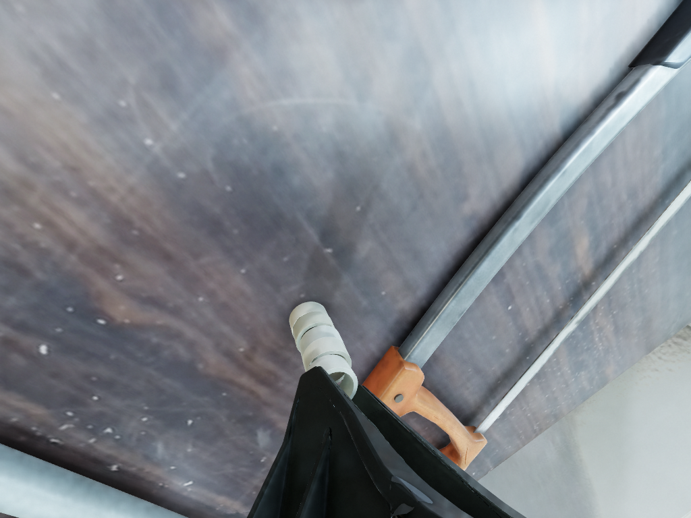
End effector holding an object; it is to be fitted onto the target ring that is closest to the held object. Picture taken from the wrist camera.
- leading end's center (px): [326, 375]
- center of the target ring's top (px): [329, 369]
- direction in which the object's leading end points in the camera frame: [-0.36, -0.27, 0.89]
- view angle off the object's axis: 40°
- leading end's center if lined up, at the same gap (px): [331, 374]
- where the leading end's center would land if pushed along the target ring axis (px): [325, 370]
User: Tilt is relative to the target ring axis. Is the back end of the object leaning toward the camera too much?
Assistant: Yes
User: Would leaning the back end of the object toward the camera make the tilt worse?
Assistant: Yes
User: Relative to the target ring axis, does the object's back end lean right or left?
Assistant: right
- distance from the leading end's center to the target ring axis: 2.2 mm
